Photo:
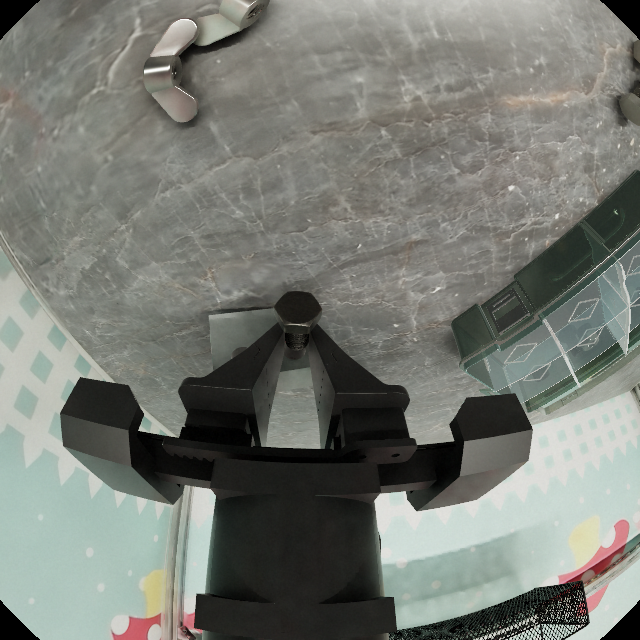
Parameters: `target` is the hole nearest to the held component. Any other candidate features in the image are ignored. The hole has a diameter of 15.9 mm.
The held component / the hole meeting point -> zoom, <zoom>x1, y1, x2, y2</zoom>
<zoom>230, 260, 350, 380</zoom>
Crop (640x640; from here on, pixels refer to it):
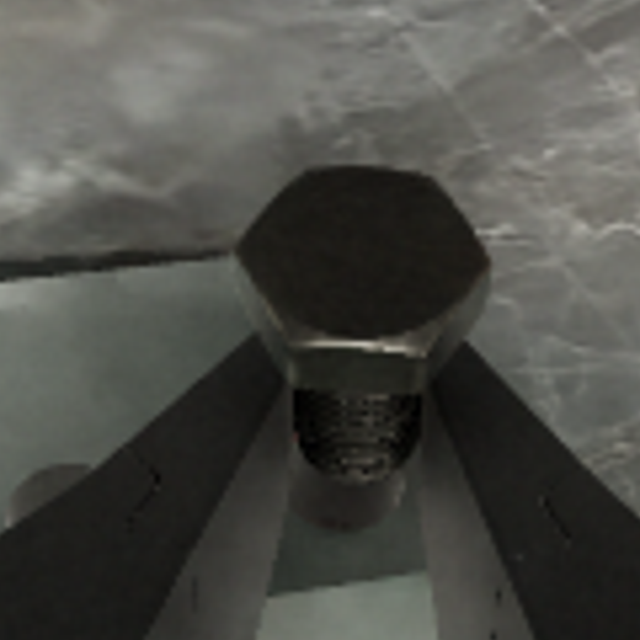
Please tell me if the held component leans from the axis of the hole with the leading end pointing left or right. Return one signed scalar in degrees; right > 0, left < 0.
4
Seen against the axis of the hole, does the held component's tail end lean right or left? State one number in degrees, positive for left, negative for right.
4
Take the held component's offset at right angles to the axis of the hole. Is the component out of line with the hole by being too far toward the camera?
Yes
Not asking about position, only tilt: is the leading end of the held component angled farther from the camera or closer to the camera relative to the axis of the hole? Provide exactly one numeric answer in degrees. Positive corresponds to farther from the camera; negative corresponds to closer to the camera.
8
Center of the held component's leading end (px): [357, 435]
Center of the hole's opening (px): [340, 478]
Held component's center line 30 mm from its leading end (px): [362, 273]
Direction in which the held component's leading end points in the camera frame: [-0.08, 0.58, 0.81]
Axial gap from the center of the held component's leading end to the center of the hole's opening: 19 mm
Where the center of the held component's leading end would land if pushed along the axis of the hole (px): [340, 530]
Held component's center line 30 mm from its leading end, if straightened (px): [391, 247]
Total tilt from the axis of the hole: 9°
